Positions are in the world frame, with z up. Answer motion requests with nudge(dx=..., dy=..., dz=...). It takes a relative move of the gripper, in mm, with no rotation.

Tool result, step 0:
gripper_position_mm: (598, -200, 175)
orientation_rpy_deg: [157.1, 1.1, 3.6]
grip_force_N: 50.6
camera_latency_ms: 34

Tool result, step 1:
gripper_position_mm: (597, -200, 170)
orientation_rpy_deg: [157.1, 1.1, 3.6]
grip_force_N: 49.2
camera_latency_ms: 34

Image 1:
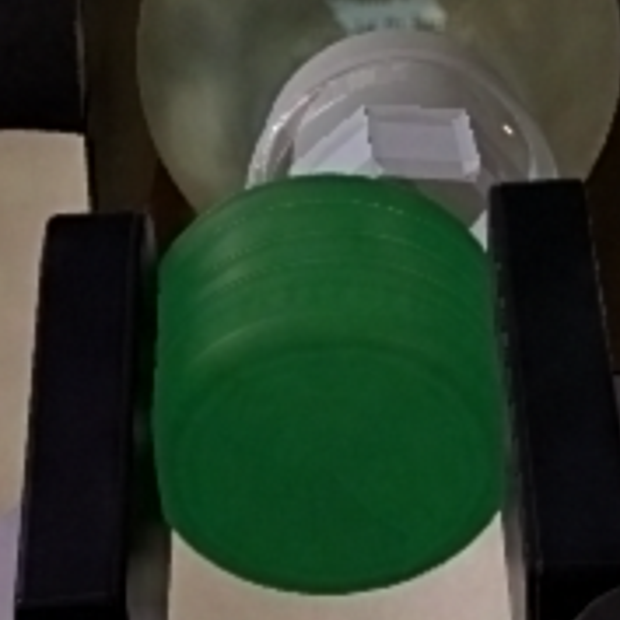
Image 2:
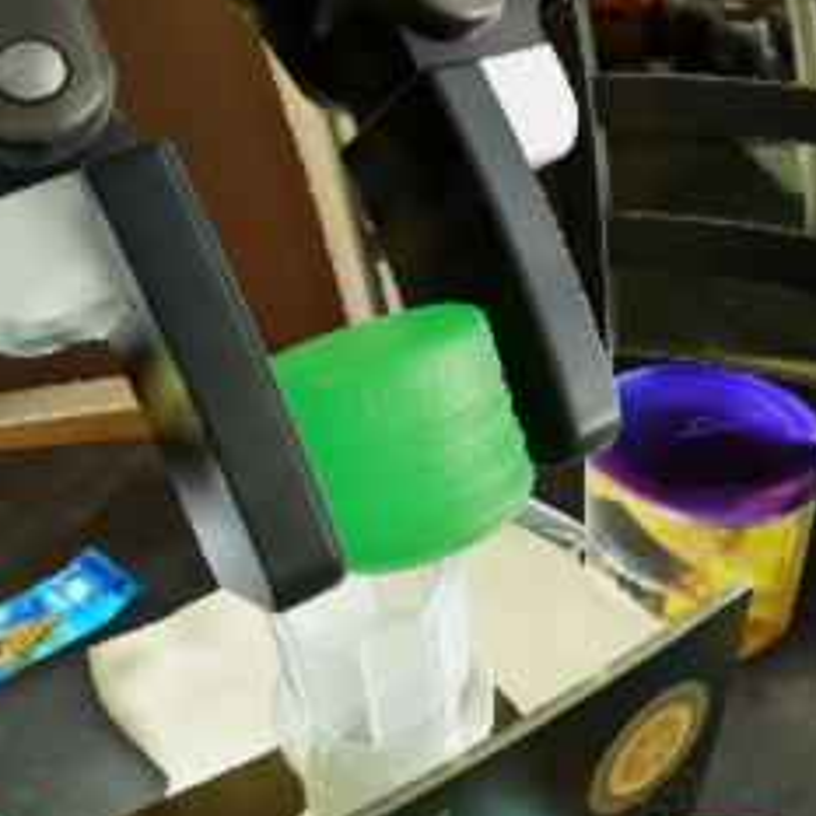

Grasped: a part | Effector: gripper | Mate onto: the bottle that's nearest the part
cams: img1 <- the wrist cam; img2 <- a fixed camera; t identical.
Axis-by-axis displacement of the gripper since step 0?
(-1, 0, -5)
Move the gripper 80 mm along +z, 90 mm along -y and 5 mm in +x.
nudge(dx=5, dy=-90, dz=80)
